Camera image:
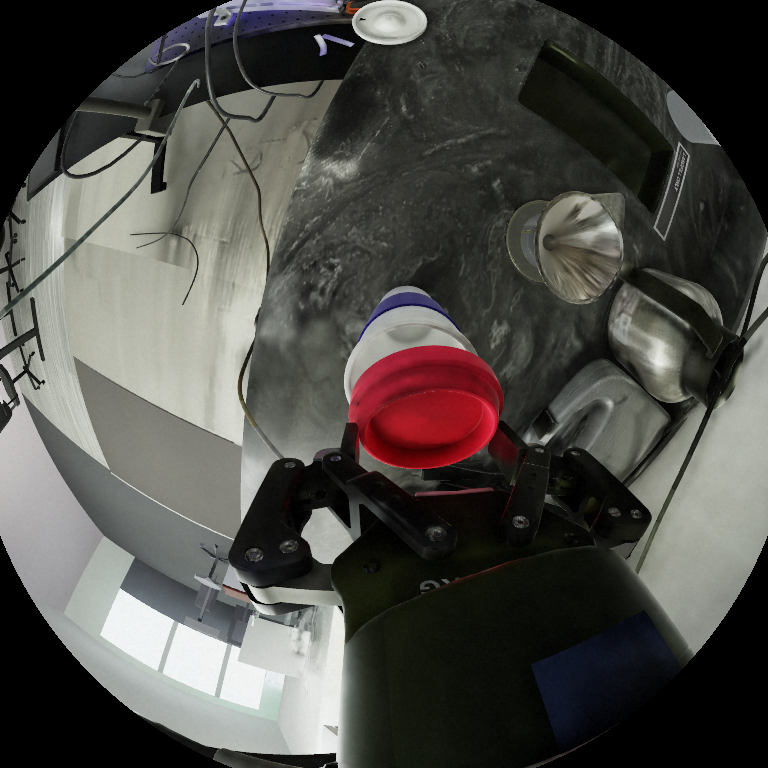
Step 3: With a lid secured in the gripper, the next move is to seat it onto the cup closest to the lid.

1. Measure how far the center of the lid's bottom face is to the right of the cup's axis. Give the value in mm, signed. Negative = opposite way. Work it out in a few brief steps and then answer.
Leading end at x=425, y=404, cup at x=414, y=388
Gap along the axis ≈ 12.6 mm
Pushed straight on, it lands at x=424, y=393
Its miss has a component of 9.1 px to the right
Scale that way ≈ 1.57 px/mm
Offset = 9.1 / 1.57 = 5.8 mm
Answer: 5.8
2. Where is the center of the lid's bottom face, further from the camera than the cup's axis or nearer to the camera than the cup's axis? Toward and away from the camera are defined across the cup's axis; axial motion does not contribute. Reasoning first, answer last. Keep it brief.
Leading end at x=425, y=404, cup at x=414, y=388
Gap along the axis ≈ 12.6 mm
Pushed straight on, it lands at x=424, y=393
Its miss has a component of 6.6 px further from the camera
Scale that way ≈ 1.34 px/mm
Offset = 6.6 / 1.34 = 4.9 mm
Answer: Further
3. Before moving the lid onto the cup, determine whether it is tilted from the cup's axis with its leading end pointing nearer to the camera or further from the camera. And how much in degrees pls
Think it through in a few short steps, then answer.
If it were straight, the lid would be seen about 35° from end-on
It's seen about 50° from end-on
Its rear end leans 50 - 35 = 15° further from the camera, so its leading end points nearer to the camera
Answer: Nearer, 15°
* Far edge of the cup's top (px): x=420, y=440
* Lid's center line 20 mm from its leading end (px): x=429, y=432
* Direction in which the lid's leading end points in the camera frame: [-0.02, -0.71, 0.71]
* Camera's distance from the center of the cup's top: 18.0 cm
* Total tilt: 15°
